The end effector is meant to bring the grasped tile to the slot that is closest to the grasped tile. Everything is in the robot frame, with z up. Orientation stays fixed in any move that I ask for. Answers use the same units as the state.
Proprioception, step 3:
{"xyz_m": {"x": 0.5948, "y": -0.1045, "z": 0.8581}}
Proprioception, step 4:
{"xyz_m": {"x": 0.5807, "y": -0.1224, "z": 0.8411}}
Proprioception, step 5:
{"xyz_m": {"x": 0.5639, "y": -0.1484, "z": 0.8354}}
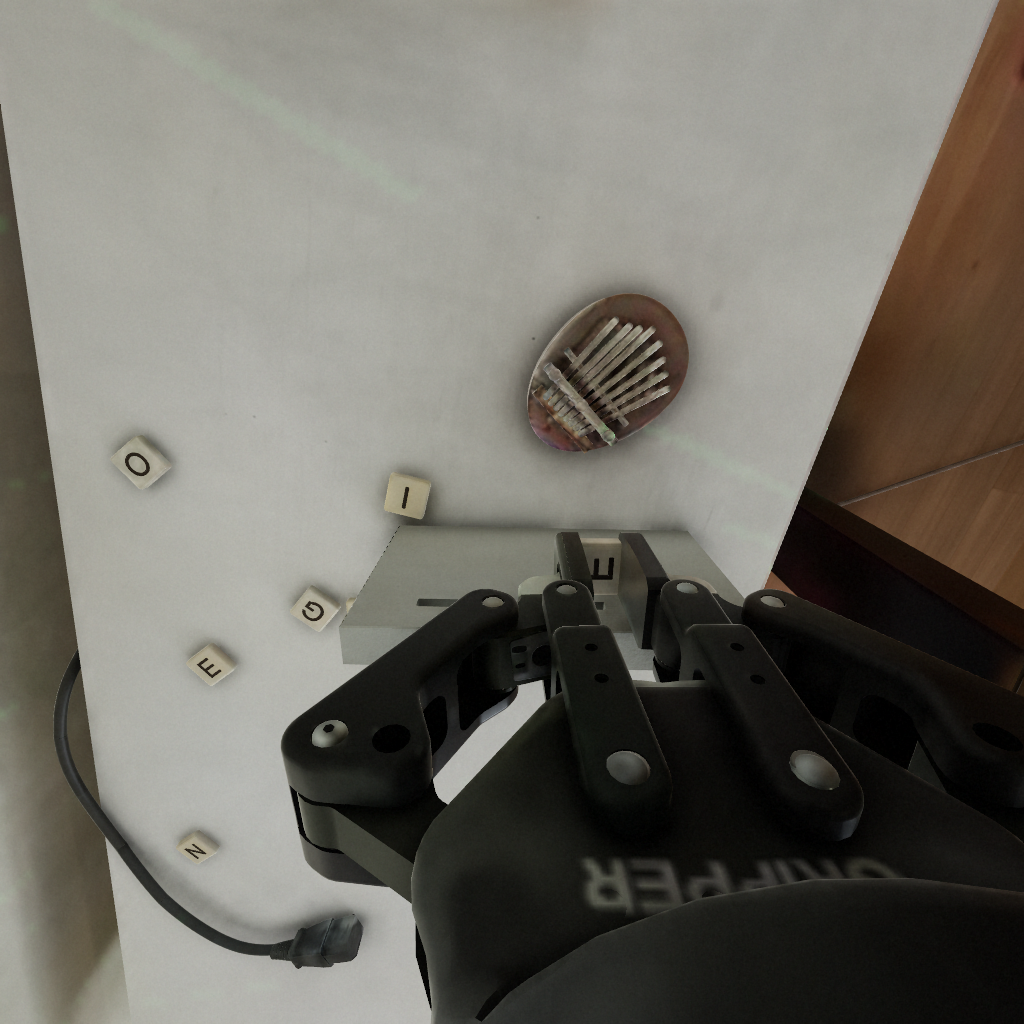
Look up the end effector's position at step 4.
{"x": 0.5807, "y": -0.1224, "z": 0.8411}
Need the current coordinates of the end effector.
{"x": 0.5639, "y": -0.1484, "z": 0.8354}
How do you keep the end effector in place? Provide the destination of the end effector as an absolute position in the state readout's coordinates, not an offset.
{"x": 0.5639, "y": -0.1484, "z": 0.8354}
